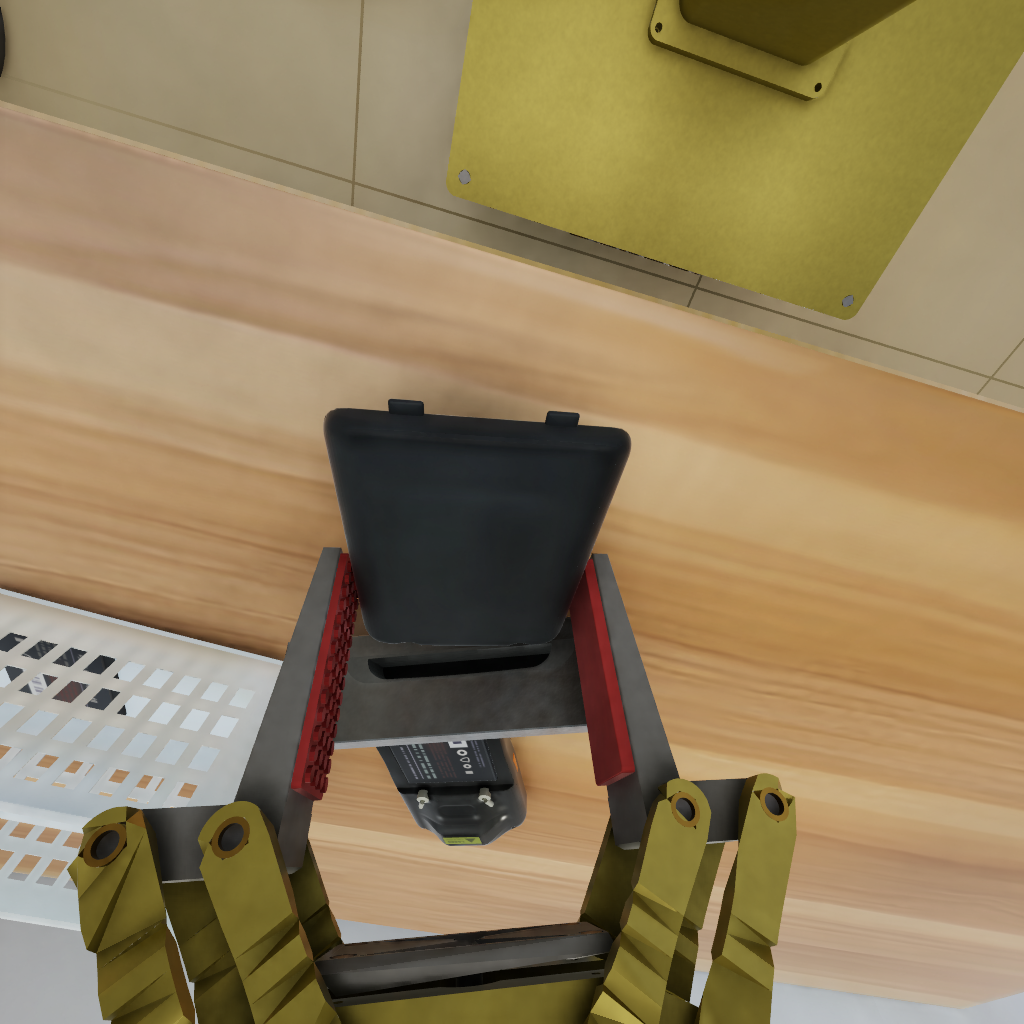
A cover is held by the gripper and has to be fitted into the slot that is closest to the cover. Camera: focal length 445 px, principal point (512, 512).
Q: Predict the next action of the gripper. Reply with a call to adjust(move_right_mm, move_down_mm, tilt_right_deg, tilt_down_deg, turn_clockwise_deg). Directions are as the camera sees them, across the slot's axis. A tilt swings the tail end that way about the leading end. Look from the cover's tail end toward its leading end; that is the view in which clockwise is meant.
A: adjust(-4.3, 5.6, -15, 14, 0)
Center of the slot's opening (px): (458, 662)
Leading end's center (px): (464, 639)
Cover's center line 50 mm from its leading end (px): (474, 544)
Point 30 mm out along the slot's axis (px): (434, 640)
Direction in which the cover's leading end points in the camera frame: [-0.12, 0.70, 0.71]
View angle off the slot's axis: 19 degrees
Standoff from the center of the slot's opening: 9.6 mm
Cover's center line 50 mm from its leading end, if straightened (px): (419, 584)
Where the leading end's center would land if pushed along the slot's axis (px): (470, 646)
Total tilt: 20 degrees
